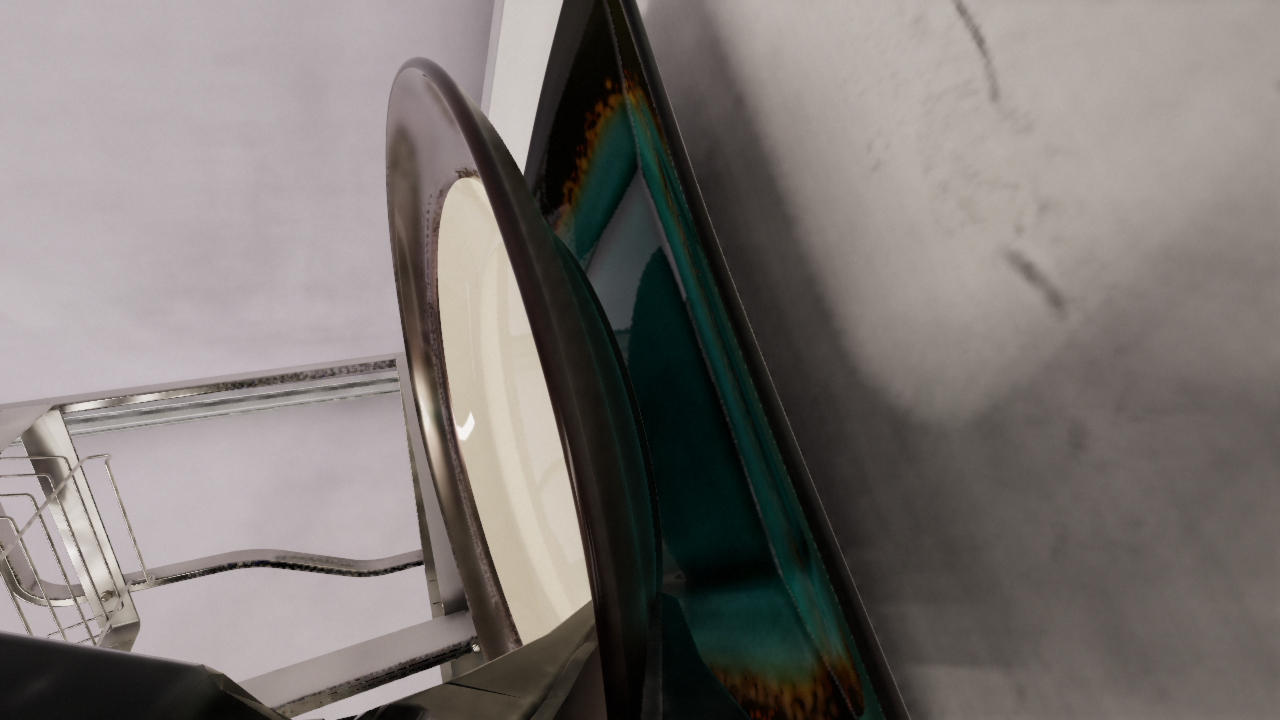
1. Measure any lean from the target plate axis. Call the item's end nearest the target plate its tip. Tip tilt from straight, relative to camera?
2° away from the camera.
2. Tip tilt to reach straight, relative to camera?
2° toward the camera.
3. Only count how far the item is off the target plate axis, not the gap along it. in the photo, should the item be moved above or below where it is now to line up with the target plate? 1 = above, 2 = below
2
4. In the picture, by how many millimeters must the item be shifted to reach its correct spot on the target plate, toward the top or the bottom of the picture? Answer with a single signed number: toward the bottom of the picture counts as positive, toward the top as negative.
+1.1 mm
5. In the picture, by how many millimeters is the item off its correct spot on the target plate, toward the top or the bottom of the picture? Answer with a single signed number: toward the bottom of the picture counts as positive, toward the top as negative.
-1.1 mm
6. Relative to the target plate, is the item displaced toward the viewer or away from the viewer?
Away from the viewer
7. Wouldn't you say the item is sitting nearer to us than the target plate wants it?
No
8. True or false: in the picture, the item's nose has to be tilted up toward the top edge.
False
